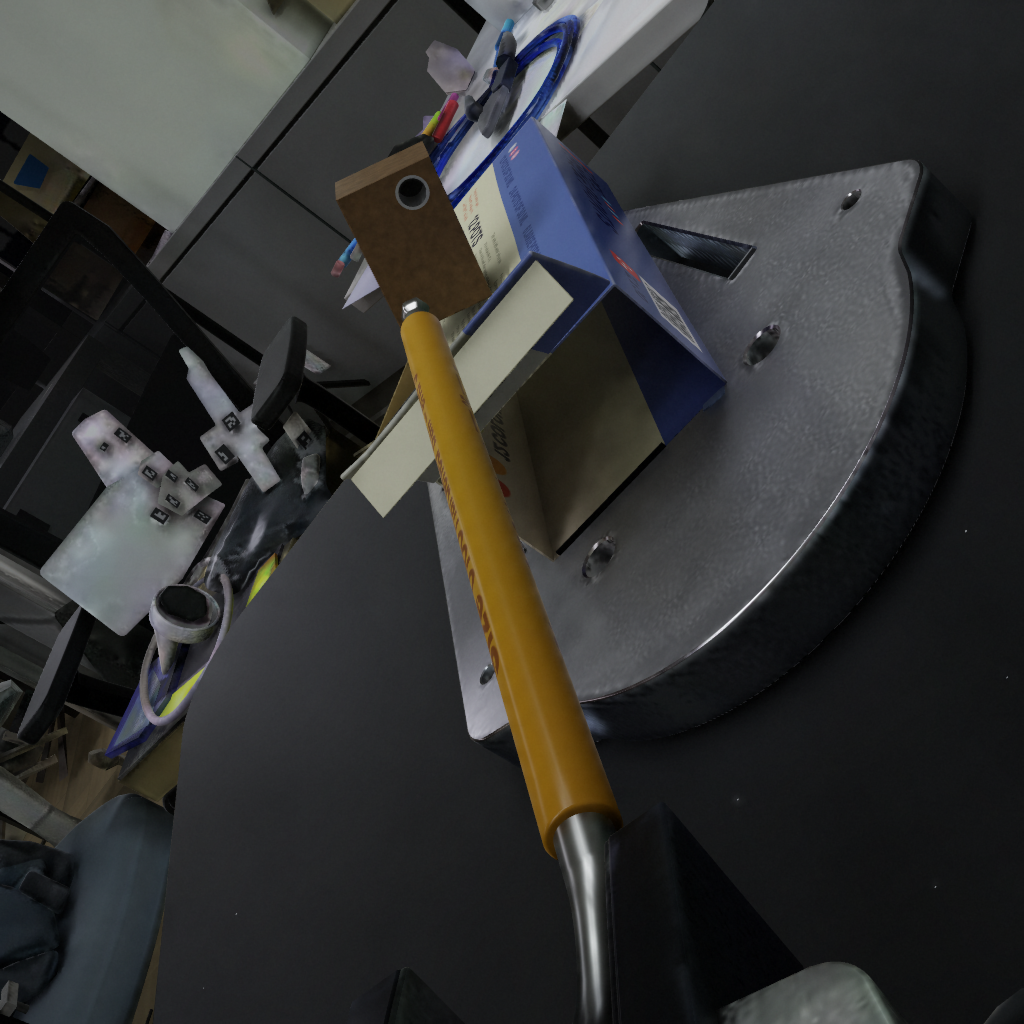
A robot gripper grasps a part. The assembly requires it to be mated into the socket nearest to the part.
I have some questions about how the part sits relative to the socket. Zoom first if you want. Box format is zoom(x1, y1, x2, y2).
zoom(150, 70, 520, 440)
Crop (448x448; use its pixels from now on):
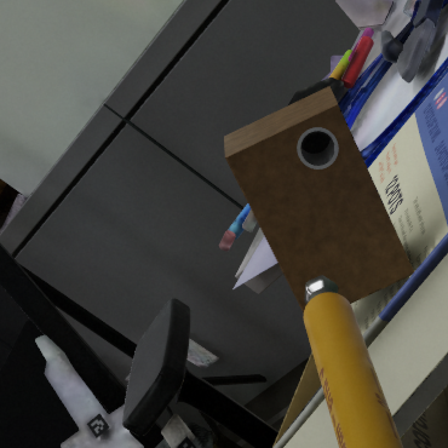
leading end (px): (319, 289)
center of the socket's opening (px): (317, 148)
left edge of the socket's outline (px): (300, 149)
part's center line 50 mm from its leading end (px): (362, 421)
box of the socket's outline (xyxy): [300, 131, 334, 165]
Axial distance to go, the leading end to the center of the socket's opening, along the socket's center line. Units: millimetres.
Hard to tell from nearly end-on: roughly 122 to 161 mm. A look from the side would settle it.
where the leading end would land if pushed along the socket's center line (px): (279, 124)
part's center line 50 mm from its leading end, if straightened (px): (346, 399)
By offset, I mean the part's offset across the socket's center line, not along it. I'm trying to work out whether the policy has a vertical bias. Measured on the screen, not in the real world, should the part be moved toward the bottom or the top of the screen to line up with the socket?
Bottom
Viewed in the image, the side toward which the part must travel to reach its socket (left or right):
Right
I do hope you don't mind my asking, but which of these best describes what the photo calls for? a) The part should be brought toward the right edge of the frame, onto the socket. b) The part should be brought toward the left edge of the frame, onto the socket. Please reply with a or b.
a
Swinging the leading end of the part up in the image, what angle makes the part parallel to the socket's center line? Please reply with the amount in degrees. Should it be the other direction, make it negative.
-4
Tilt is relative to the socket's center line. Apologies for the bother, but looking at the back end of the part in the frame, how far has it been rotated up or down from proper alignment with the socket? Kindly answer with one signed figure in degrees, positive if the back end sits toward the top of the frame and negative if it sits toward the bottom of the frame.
-4°
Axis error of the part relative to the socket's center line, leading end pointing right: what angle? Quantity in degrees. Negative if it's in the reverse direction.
-2
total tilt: 4°
